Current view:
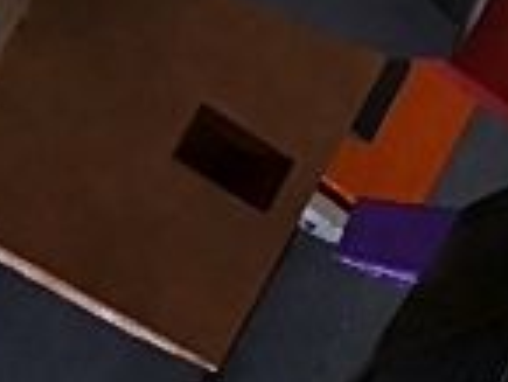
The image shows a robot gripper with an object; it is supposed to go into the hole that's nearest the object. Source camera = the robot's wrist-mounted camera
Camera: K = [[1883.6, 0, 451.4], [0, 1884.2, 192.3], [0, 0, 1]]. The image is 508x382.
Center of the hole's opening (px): (234, 159)
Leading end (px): (400, 250)
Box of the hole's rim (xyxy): [170, 101, 296, 215]
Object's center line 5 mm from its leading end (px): (420, 254)
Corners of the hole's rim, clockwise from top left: (202, 101), (296, 161), (266, 215), (170, 156)
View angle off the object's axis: 22 degrees
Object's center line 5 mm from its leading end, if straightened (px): (426, 256)
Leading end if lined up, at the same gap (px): (373, 185)
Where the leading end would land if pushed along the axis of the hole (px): (259, 214)
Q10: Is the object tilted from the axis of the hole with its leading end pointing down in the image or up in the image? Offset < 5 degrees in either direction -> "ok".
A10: ok
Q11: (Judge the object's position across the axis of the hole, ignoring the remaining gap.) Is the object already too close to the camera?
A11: No
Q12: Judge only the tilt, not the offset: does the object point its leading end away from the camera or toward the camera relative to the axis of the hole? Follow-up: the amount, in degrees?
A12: Away, 7 degrees
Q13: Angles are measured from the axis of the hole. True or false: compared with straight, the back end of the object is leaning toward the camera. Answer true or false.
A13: true
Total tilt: 7 degrees
